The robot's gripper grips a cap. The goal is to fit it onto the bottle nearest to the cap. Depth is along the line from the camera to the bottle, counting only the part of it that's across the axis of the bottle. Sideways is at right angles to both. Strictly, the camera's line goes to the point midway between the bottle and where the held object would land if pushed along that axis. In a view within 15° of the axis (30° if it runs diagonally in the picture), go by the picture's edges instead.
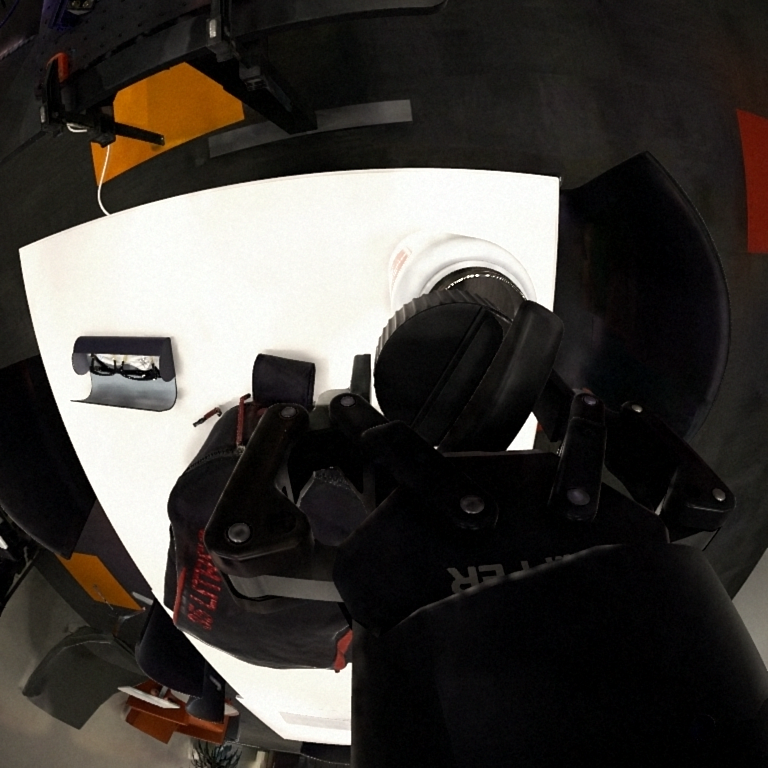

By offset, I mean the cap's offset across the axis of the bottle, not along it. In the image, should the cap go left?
No

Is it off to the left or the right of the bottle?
left

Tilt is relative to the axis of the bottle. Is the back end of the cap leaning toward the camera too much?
No

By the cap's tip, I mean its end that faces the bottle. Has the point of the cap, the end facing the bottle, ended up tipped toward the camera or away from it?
Toward the camera
